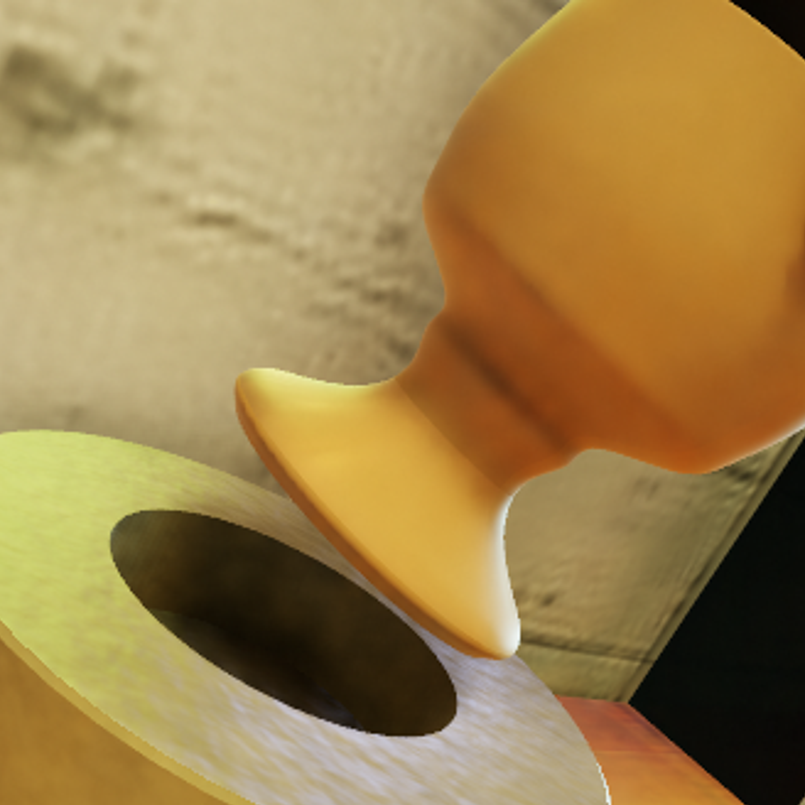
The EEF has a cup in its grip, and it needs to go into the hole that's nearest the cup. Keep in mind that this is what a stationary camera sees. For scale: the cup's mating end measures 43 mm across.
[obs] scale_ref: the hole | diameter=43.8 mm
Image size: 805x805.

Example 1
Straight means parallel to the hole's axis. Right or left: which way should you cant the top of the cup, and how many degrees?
Left, 16 degrees

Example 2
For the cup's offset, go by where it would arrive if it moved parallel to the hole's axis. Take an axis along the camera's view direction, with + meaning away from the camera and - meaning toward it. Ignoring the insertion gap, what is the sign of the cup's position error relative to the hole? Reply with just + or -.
+

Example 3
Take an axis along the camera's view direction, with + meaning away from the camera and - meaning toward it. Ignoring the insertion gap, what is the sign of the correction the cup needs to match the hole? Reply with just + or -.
-

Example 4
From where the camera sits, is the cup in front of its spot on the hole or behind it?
behind

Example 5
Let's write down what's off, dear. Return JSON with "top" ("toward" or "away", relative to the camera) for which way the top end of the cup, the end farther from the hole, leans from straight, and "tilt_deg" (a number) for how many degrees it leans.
{"top": "away", "tilt_deg": 4}

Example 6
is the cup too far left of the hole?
no

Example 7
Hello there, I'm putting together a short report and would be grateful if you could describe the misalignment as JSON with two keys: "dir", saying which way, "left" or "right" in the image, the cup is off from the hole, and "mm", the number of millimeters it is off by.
{"dir": "right", "mm": 2.7}

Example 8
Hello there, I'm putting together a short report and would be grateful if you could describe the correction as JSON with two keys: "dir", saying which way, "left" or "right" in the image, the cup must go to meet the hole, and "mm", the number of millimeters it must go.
{"dir": "left", "mm": 2.7}
